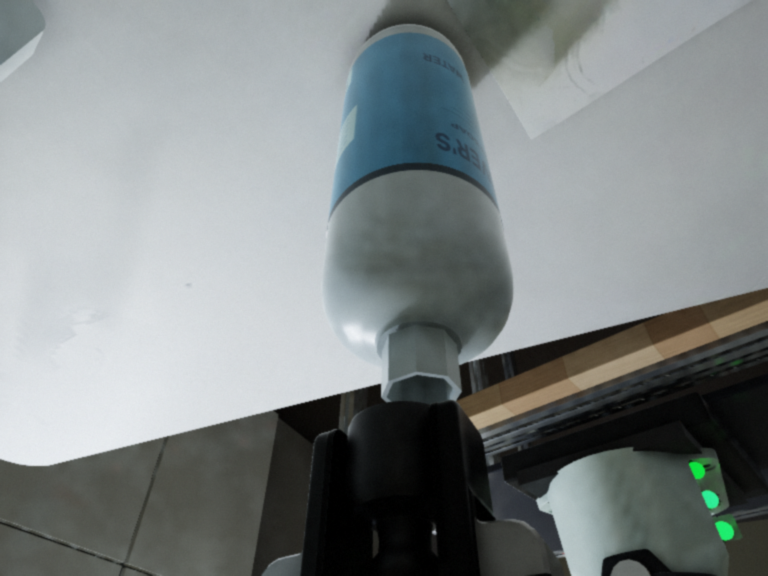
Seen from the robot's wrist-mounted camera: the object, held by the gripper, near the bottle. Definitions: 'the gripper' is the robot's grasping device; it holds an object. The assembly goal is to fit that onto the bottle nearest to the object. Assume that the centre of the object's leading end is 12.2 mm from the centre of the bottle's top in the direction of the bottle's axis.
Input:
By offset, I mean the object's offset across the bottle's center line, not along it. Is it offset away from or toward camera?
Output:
Toward

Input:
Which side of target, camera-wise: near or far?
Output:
Near.

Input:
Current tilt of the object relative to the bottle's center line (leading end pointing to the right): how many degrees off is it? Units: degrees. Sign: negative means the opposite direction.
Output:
-1

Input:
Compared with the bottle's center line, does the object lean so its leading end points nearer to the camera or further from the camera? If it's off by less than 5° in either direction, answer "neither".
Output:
neither
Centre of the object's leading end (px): (401, 427)
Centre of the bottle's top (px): (421, 394)
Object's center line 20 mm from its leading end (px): (404, 505)
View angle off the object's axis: 62°
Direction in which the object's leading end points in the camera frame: [0.00, -0.73, 0.69]
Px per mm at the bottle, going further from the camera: 1.9
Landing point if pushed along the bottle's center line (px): (401, 386)
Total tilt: 1°
